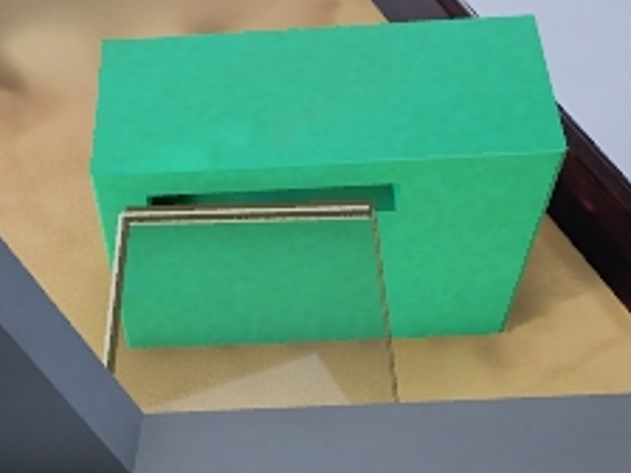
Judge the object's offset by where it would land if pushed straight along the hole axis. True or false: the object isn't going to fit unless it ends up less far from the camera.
False
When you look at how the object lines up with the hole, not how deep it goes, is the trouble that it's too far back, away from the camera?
No
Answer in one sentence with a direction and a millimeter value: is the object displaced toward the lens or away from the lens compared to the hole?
It is displaced 13 mm toward the lens.
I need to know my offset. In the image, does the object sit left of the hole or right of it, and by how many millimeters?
Left of it, 5 mm
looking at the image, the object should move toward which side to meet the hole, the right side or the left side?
the right side
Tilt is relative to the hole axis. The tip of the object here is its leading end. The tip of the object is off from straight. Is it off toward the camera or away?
away
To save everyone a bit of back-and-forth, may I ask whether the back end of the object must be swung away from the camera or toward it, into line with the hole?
Away
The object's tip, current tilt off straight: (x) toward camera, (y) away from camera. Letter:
y
